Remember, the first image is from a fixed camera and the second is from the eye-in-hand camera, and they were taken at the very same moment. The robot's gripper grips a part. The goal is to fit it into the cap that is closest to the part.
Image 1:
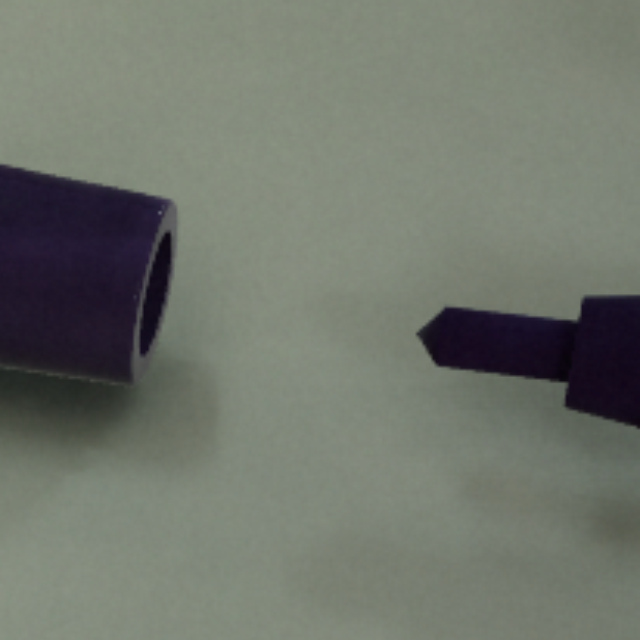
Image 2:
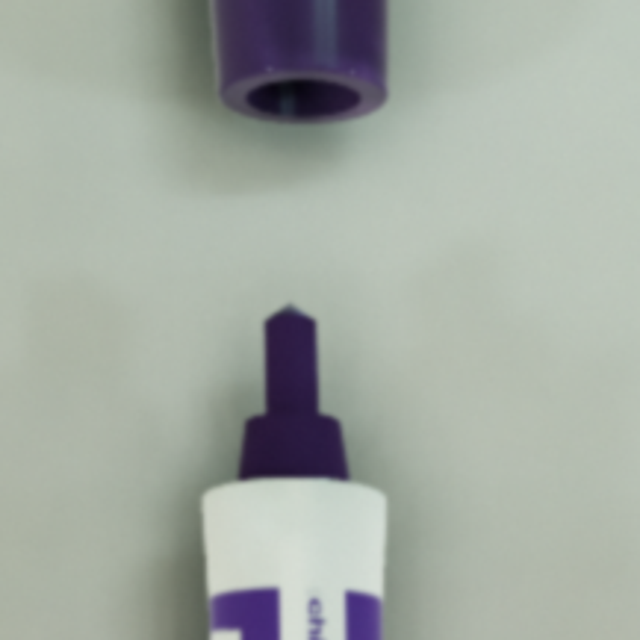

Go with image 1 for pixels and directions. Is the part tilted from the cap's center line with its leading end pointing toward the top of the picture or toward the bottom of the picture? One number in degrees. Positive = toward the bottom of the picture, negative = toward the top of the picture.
3
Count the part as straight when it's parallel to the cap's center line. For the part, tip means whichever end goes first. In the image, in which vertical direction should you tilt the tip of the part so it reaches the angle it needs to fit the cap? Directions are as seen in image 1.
Up
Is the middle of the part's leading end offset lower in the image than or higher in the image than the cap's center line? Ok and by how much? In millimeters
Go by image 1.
higher, 0.5 mm
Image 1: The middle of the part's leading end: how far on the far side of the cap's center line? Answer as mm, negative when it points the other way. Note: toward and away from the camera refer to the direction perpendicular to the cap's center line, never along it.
-2.9
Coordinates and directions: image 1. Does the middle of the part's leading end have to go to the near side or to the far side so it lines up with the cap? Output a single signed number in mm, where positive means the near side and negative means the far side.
-2.9
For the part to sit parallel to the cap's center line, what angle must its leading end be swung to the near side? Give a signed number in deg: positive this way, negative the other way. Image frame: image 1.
2
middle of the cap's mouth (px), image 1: (155, 294)
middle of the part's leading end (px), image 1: (416, 333)
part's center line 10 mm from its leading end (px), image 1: (546, 348)
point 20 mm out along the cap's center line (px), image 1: (392, 335)
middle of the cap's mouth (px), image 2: (303, 98)
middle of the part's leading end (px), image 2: (289, 303)
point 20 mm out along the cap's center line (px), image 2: (308, 290)
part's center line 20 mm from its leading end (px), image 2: (294, 505)
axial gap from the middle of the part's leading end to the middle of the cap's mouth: 21.9 mm
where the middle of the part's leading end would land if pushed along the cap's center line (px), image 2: (284, 90)
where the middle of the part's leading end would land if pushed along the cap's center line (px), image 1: (151, 287)
